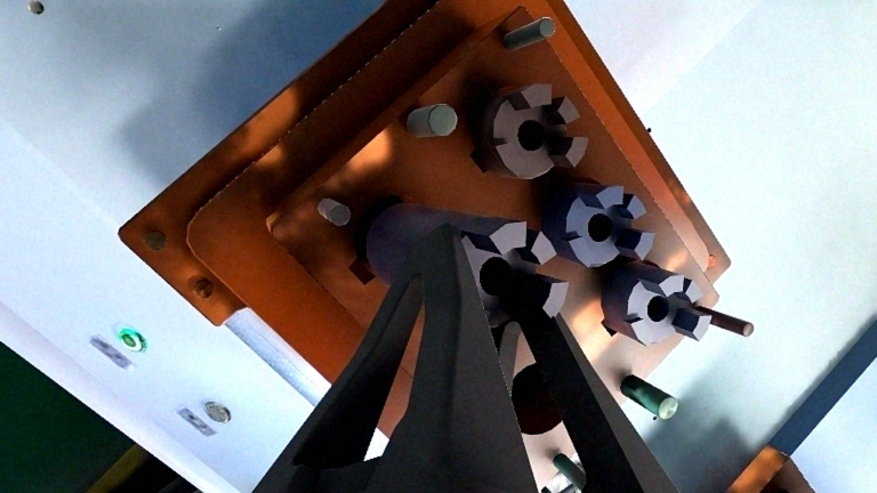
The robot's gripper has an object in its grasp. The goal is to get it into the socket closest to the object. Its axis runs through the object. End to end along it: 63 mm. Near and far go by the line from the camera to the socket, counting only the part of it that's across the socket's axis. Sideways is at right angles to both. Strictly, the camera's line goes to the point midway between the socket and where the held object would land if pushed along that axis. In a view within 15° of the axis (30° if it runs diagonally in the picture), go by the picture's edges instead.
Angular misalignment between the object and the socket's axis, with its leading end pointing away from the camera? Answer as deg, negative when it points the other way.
-9

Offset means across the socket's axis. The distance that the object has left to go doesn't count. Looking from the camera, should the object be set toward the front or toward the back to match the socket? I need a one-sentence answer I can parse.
It should be set toward the front.

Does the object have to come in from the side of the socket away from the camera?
Yes
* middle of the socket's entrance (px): [393, 242]
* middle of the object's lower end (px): [404, 246]
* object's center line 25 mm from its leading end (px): [442, 258]
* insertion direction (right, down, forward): [-0.32, -0.15, 0.94]
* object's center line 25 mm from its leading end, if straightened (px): [428, 259]
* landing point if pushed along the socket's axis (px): [400, 243]
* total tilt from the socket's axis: 10 deg
